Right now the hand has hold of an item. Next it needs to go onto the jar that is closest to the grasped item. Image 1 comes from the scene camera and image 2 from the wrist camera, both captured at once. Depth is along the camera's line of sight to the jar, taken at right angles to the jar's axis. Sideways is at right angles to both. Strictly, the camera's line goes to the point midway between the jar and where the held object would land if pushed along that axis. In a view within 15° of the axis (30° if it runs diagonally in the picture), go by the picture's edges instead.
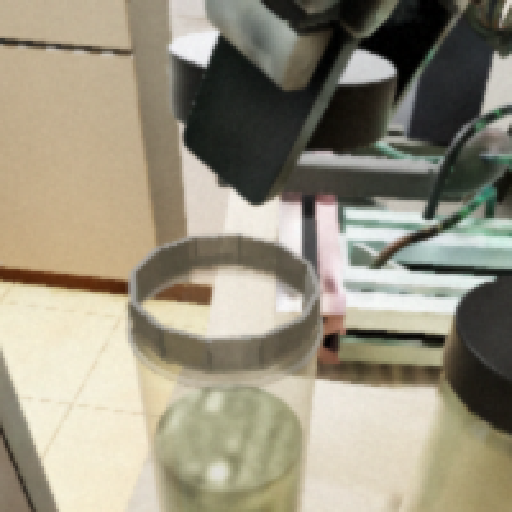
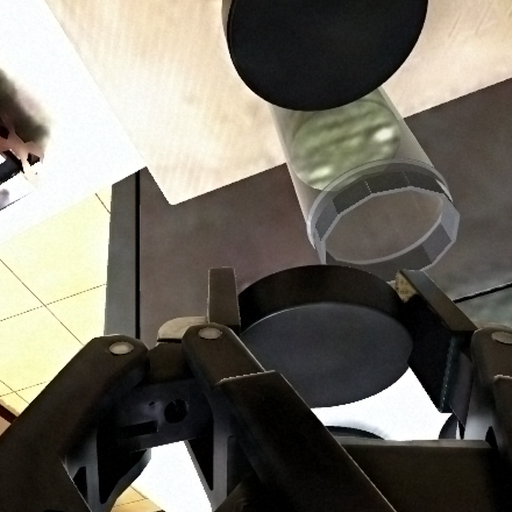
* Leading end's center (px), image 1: (280, 115)
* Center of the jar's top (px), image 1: (226, 281)
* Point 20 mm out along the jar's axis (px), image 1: (224, 199)
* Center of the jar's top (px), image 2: (388, 240)
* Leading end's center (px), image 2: (312, 323)
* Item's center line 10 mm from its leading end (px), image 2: (317, 353)
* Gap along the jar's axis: 27.0 mm
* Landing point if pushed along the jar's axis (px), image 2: (293, 256)
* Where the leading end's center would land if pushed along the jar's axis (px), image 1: (275, 222)

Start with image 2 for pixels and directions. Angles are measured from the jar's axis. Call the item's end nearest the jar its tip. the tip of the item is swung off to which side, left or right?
right

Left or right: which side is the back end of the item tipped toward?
Left

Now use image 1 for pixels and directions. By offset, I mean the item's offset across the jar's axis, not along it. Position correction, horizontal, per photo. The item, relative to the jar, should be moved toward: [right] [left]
Left
